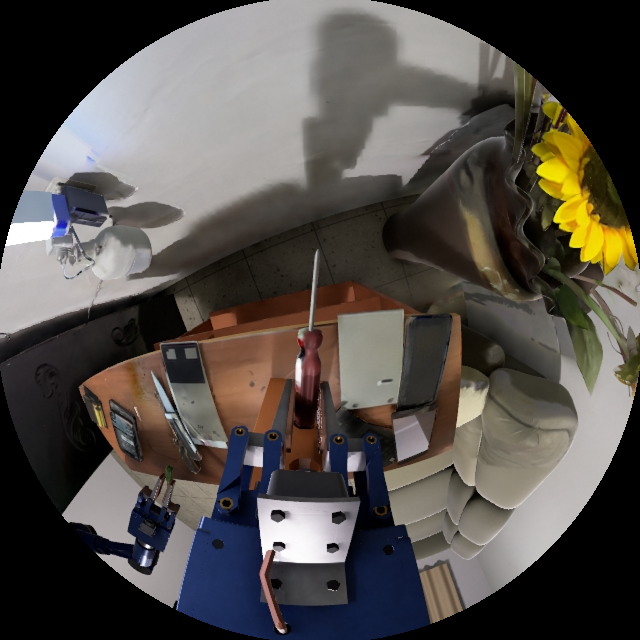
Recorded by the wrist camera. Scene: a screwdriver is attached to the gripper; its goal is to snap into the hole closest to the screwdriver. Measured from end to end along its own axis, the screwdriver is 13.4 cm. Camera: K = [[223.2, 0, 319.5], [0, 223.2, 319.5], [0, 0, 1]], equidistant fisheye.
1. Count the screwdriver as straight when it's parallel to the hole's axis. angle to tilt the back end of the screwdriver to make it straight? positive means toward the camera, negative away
-6°
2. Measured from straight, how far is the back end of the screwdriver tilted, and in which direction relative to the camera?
6°, toward the camera
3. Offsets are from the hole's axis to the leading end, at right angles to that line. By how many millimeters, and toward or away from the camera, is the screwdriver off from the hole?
4.1 mm toward the camera.
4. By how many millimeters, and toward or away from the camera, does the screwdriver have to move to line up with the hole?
4.1 mm away from the camera.
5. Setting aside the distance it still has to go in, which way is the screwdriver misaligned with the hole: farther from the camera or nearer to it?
Nearer
